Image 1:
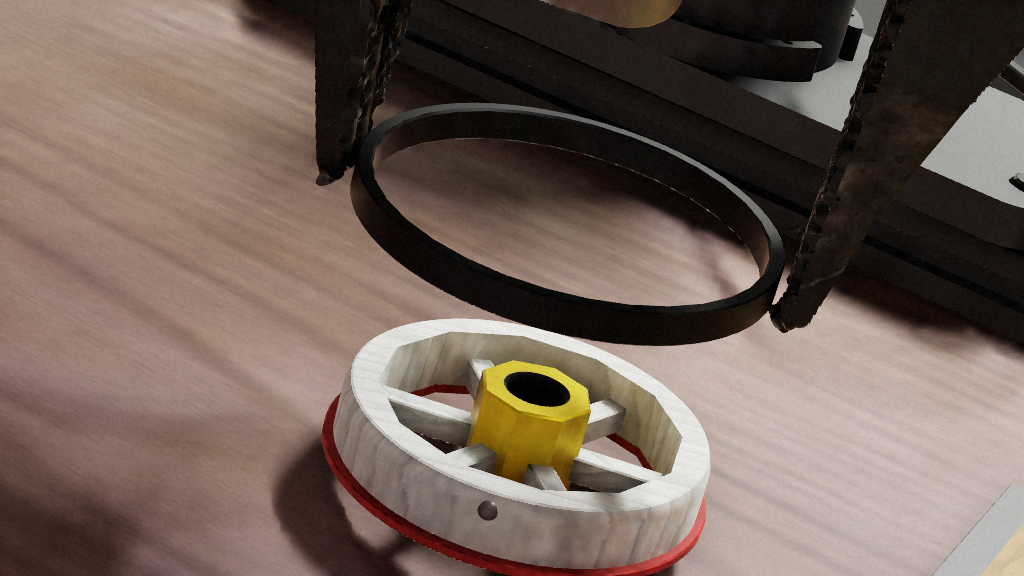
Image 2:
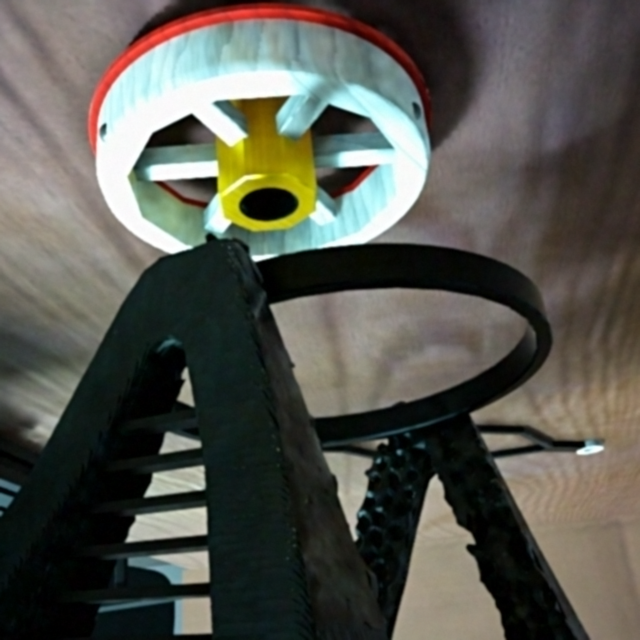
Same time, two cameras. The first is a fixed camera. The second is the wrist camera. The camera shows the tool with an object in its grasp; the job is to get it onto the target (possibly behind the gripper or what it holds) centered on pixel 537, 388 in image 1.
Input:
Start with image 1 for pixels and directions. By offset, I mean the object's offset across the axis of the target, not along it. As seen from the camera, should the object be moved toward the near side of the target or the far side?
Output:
far
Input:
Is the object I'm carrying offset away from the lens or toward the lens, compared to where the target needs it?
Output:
It's offset toward the lens.
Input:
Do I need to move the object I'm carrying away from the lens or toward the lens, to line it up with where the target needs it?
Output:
I need to move it away from the lens.
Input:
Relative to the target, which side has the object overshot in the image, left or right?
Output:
Left
